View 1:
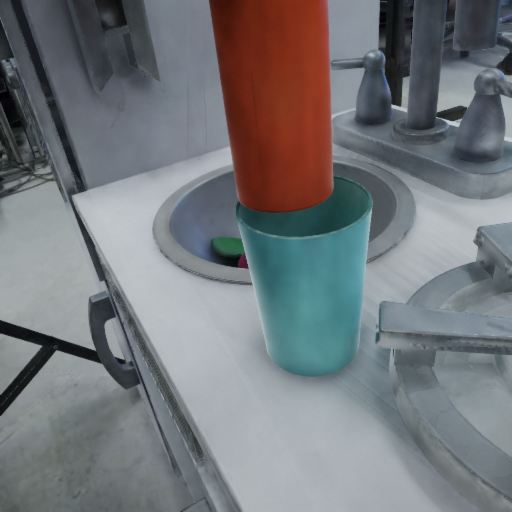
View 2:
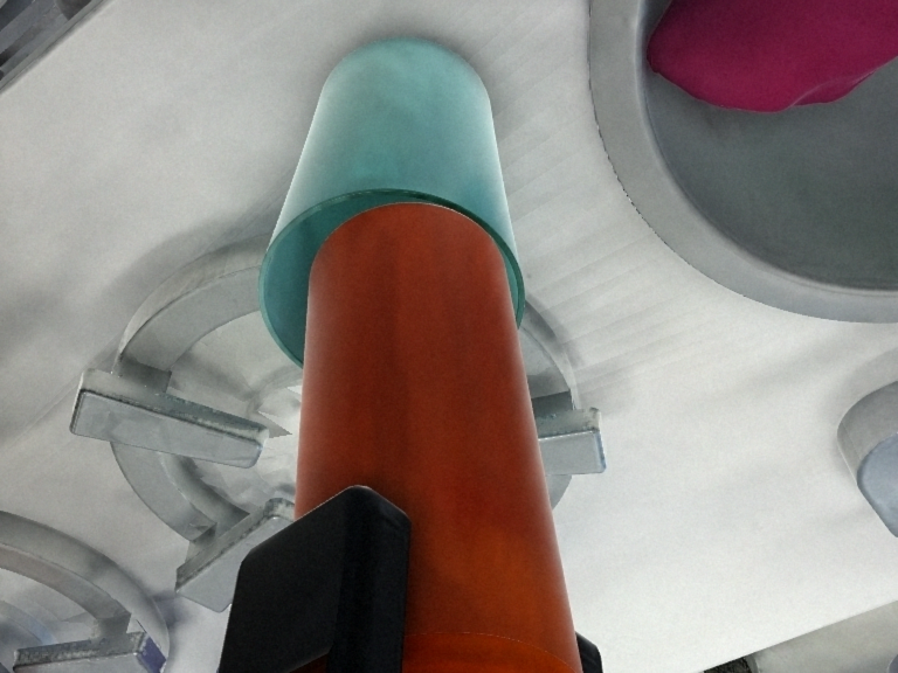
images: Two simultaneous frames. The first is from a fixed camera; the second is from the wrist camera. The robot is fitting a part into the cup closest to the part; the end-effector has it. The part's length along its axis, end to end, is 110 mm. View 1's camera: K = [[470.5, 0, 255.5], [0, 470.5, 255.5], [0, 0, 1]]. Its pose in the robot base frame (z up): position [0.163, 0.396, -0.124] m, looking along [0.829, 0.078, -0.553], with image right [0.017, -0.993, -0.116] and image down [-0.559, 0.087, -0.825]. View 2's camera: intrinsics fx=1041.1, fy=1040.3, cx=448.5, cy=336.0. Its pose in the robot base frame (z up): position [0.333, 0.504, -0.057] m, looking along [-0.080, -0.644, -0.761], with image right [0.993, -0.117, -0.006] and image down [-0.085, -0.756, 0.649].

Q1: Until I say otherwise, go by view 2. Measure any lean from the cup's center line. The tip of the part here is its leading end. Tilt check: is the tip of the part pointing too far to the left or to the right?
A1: left
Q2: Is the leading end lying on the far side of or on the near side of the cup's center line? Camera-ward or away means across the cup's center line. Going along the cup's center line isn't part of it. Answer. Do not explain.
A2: near side
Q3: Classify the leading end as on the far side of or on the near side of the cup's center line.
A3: near side
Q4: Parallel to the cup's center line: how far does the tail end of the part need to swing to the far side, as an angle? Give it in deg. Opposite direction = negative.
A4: 1
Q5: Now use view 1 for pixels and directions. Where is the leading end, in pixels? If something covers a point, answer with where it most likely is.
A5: [285, 194]
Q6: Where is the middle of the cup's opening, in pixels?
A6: [302, 202]
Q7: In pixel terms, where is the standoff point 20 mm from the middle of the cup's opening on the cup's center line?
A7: [298, 147]
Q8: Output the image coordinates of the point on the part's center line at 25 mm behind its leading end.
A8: [279, 123]
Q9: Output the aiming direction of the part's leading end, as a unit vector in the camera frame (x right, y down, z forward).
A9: [0.11, 0.86, 0.49]
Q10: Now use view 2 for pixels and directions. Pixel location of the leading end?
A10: [408, 281]
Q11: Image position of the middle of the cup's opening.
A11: [391, 303]
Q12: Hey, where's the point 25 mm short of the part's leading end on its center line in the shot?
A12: [414, 379]
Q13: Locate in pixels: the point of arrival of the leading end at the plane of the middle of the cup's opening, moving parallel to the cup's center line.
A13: [408, 275]
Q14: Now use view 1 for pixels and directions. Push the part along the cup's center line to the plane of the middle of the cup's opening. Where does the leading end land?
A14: [285, 198]
